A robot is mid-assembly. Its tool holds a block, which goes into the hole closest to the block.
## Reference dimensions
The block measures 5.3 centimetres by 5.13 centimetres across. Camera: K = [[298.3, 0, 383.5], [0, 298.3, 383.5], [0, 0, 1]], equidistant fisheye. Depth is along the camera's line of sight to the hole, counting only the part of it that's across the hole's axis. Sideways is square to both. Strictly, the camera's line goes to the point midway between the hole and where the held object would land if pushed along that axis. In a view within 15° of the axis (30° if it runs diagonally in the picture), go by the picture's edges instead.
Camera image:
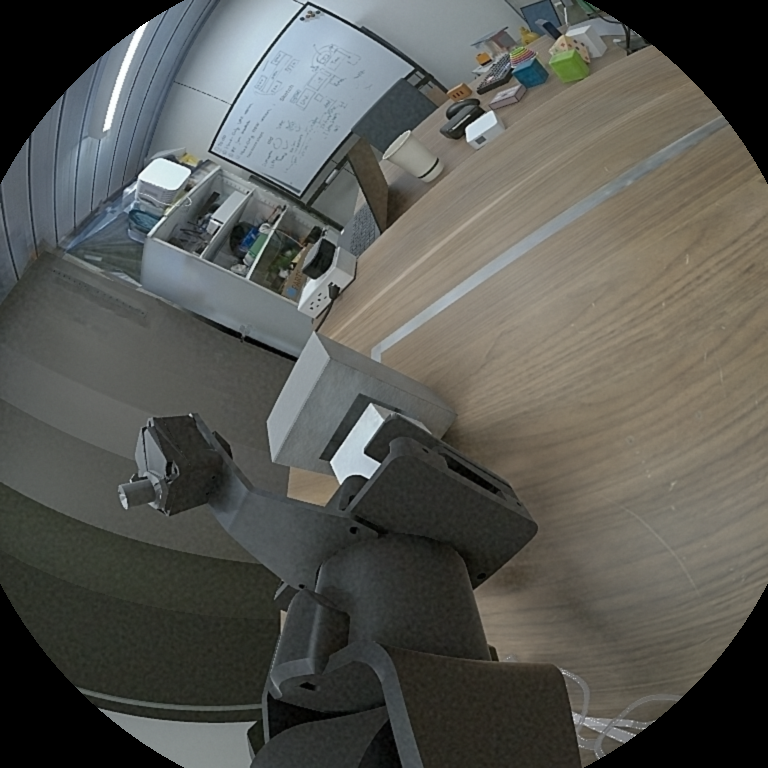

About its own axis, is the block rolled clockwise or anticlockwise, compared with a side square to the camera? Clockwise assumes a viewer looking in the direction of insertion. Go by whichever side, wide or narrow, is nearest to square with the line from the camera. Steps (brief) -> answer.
Across its leading end, its midline runs from (357, 467) to (397, 412)
Square to the camera, that would run from (346, 461) to (407, 421)
So it's rolled about 30° anticlockwise
Answer: anticlockwise
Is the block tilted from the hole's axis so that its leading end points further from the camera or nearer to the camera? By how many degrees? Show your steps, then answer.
If it were straight, the block would be seen about 45° from end-on
It's seen about 49° from end-on
Its tail end leans 49 - 45 = 4° further from the camera, so its leading end points nearer to the camera
Answer: 4° nearer
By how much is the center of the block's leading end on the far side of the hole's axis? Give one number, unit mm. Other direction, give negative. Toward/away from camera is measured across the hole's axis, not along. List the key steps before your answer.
Leading end at (376, 441), hole at (370, 437)
Gap along the axis ≈ 2.0 mm
Pushed straight in, it lands at (375, 439)
Its miss has a component of 4.7 px further from the camera
Scale that way ≈ 1.0 px/mm
Offset = 4.7 / 1.0 = 4.7 mm
Answer: 4.7
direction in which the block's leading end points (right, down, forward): [-0.43, -0.49, 0.76]
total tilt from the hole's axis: 4°
